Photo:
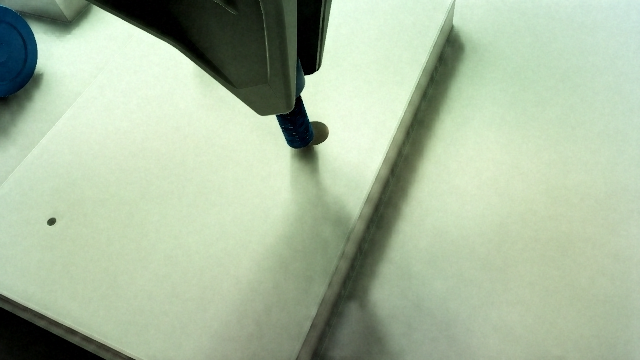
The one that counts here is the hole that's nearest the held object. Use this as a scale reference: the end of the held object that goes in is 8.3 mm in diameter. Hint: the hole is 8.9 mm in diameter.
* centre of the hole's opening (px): x=313, y=132
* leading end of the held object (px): x=300, y=138
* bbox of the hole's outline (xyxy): [298, 121, 328, 144]
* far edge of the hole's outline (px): x=311, y=121
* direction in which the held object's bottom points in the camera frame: [0.20, 0.58, 0.79]
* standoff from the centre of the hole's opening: 3.1 mm
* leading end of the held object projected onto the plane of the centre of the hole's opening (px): x=301, y=144
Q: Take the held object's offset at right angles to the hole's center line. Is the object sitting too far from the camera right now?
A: No
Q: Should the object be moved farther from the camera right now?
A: Yes
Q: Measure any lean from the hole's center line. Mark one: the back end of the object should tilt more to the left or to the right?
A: right
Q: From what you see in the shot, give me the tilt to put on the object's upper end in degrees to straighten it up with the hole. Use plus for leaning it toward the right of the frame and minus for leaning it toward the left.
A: 4°
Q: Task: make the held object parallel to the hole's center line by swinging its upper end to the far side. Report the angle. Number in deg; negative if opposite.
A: -3
